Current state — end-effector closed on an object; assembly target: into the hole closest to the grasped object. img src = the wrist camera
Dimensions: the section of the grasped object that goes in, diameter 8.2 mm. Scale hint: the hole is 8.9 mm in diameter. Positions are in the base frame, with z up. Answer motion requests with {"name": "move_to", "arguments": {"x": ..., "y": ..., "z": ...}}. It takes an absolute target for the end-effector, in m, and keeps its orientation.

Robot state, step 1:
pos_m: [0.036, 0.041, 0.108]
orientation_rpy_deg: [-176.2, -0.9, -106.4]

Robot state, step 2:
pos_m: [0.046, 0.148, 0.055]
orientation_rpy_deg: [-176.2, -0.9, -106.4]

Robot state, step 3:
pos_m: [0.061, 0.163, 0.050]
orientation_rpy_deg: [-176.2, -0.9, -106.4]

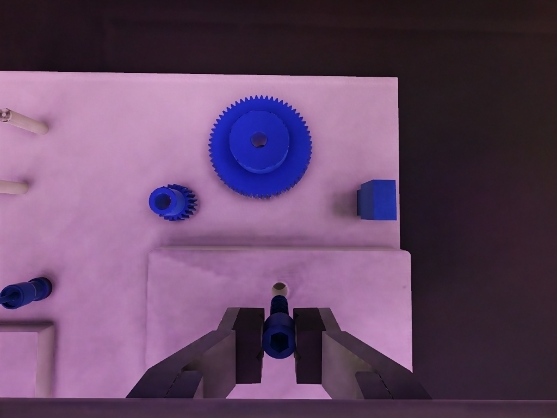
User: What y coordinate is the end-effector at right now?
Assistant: 0.163 m
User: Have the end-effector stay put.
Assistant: {"name": "move_to", "arguments": {"x": 0.061, "y": 0.163, "z": 0.050}}
